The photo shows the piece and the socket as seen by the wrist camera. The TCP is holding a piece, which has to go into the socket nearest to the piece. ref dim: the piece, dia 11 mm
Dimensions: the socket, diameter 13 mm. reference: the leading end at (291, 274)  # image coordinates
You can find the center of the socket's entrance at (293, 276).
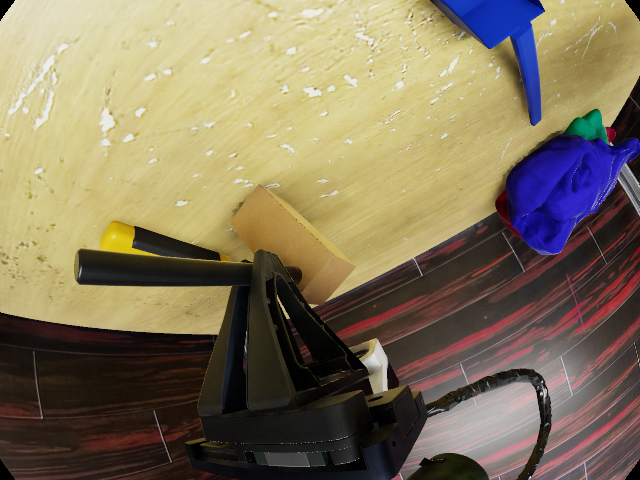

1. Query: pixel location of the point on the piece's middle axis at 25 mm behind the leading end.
(265, 274)
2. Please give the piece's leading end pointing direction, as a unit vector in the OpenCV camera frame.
[0.46, 0.11, 0.88]
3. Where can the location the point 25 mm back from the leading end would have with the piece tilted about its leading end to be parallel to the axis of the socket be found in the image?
(266, 268)
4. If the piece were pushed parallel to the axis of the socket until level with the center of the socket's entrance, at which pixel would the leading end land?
(294, 275)
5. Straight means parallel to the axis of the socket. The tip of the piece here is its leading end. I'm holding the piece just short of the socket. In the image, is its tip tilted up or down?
Up
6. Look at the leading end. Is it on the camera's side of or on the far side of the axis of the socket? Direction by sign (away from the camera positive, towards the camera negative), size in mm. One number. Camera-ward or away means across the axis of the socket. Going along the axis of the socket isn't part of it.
-0.8
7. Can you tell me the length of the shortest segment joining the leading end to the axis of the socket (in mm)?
0.9
